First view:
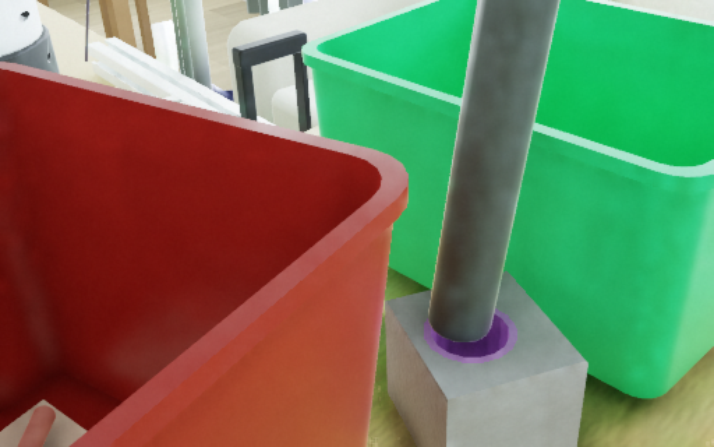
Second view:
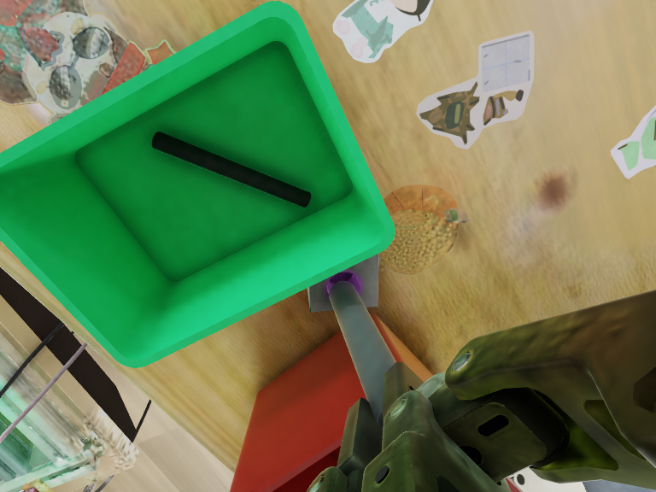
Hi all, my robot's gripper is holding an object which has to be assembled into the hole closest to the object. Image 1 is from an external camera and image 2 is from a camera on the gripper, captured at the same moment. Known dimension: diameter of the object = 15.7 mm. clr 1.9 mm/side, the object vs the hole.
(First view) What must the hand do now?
Swing the object's tail end 6.9 degrees to the left, pivoting on its leading end. Shift the object 3 mm to the right. Then guide it straight in.

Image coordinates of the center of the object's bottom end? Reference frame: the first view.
[458, 325]

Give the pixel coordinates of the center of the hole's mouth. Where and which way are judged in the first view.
[470, 331]

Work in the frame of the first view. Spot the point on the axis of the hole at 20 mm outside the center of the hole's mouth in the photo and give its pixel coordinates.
[472, 265]

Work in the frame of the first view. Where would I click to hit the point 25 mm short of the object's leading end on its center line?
[473, 242]

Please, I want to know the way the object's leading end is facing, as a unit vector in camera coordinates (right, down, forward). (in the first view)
[-0.08, 0.85, 0.52]

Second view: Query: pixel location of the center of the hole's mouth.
[343, 287]

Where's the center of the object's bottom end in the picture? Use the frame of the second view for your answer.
[341, 292]

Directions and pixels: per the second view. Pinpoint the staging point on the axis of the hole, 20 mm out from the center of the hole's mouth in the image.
[349, 305]

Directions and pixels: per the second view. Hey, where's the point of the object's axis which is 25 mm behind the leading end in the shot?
[350, 311]

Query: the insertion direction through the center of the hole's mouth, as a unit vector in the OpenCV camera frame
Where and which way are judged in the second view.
[-0.11, -0.39, 0.91]

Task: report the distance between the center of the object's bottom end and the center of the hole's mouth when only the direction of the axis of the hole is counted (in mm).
2

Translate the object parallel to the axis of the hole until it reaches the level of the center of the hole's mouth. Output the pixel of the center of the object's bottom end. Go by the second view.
[341, 291]

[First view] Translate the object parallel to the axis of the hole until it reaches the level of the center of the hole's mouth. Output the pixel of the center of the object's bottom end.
[458, 330]
